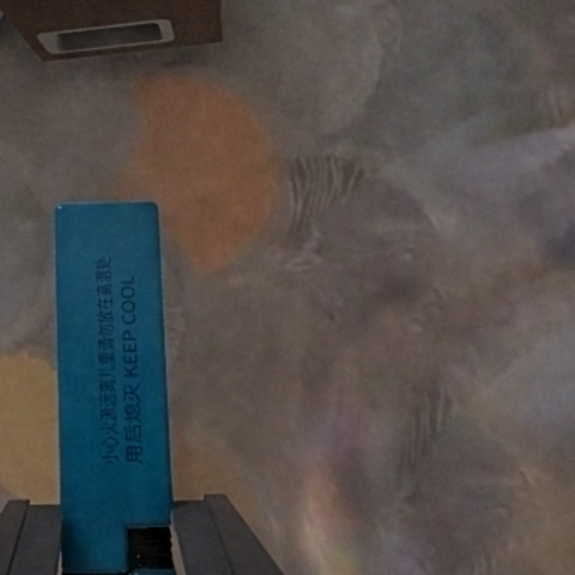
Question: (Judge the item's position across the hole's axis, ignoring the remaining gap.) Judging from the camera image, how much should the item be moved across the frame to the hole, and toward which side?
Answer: 2.4 mm toward the right

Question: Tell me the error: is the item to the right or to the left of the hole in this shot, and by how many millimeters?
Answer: To the left, 2.4 millimeters

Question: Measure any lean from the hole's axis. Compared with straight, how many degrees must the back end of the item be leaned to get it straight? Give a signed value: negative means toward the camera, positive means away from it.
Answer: -5°

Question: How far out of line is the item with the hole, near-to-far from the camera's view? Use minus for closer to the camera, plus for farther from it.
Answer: +11.9 mm

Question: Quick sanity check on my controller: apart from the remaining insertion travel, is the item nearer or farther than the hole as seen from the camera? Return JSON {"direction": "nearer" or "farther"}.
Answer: {"direction": "farther"}

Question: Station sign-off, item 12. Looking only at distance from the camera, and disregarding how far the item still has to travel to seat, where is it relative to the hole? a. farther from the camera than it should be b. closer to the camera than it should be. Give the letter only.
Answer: a
